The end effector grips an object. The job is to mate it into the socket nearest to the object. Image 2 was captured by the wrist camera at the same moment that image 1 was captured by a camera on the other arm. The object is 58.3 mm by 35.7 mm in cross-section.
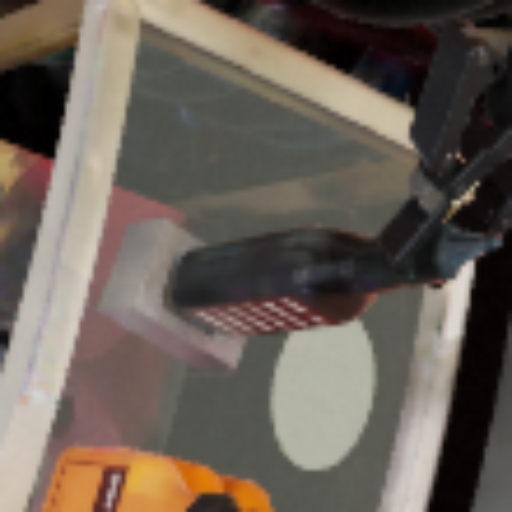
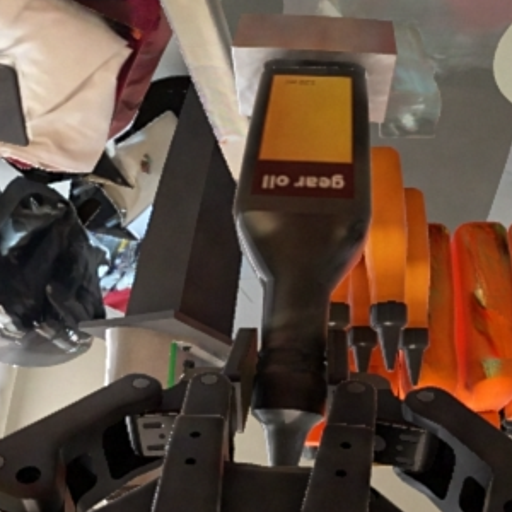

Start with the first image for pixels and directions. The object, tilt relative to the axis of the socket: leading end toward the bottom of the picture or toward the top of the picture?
Down
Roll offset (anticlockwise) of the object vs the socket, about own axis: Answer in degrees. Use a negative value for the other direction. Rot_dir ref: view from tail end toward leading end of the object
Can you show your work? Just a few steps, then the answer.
Across its leading end, its midline runs from (199, 322) to (215, 265)
Matched to the socket, that would run from (198, 322) to (216, 266)
So it's rolled about 2° anticlockwise
Answer: 2
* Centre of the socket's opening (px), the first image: (203, 294)
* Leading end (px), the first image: (207, 294)
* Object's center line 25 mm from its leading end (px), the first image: (238, 289)
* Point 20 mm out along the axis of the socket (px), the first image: (227, 292)
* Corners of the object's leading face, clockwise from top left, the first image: (182, 246), (247, 284), (231, 340), (165, 304)
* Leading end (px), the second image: (313, 89)
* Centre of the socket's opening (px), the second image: (313, 85)
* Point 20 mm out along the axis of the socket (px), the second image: (311, 110)
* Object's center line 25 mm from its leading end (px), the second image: (311, 119)
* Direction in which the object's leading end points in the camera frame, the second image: [0.06, -0.82, 0.57]
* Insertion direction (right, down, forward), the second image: [0.05, -0.84, 0.53]
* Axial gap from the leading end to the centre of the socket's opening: 3.5 mm
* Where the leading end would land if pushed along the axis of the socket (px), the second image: (313, 85)
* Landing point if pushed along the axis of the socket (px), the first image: (203, 294)
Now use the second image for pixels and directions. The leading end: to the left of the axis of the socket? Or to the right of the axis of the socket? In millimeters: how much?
Right, 0.2 mm
